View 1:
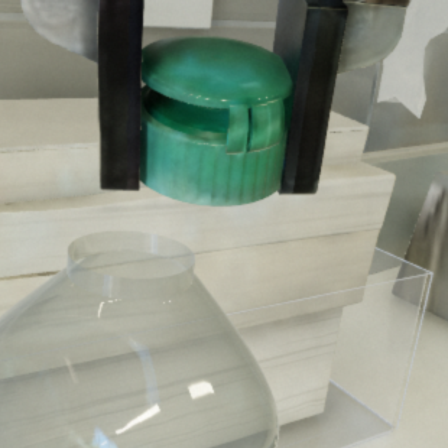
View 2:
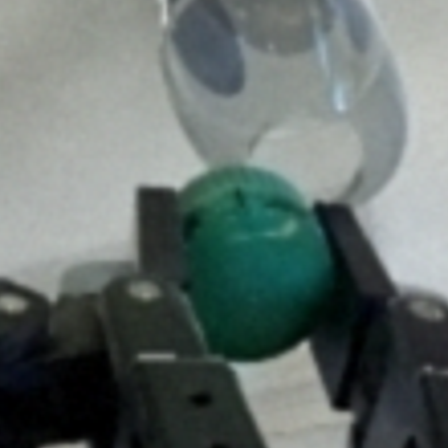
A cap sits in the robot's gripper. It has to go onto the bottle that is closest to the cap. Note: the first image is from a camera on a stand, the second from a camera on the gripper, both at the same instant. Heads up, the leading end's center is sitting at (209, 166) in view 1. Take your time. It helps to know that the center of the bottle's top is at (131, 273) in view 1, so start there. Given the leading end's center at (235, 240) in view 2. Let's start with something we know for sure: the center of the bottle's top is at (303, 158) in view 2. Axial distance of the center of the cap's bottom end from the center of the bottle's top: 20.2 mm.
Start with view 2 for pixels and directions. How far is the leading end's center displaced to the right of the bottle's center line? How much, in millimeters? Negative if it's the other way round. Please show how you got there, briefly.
Leading end at (235, 240), bottle at (303, 158)
Gap along the axis ≈ 20.2 mm
Pushed straight on, it lands at (230, 181)
Its miss has a component of 75.8 px to the left
Scale that way ≈ 4.93 px/mm
Offset = 75.8 / 4.93 = 15.4 mm
So: -15.4
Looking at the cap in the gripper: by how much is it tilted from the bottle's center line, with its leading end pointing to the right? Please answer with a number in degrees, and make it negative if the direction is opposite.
-7
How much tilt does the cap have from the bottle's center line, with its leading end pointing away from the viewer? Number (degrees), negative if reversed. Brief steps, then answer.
If it were straight, the cap would be seen about 36° from end-on
It's seen about 25° from end-on
Its tail end leans 36 - 25 = 11° toward the viewer, so its leading end points away from the viewer
So: 11
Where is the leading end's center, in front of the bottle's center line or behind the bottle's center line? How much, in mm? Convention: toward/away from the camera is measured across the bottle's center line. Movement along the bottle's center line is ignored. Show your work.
View 2: leading end at (235, 240), bottle at (303, 158)
View 1: leading end at (209, 166), bottle at (131, 273)
Let g be the gap along the axis, d the offset away from view 2's camera, and s the offset to the right in view 2
s ≈ -15.4 mm
In view 2 it looks 11.9 mm out along the axis: 0.53 g + 0.85 d + 0.07 s = 11.9
In view 1 it looks 21.8 mm out along the axis: 0.92 g + 0.37 d - 0.15 s = 21.8
Solving: g = 20.1 mm, d = 2.7 mm
So: behind, 2.7 mm
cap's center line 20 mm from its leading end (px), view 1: (216, 68)
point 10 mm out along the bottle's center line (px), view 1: (134, 224)
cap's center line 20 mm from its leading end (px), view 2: (252, 289)
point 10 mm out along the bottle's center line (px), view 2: (309, 185)
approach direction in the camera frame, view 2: [0.12, -0.56, 0.82]
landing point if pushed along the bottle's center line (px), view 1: (199, 261)
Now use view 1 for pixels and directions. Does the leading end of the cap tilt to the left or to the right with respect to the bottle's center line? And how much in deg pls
right, 2°
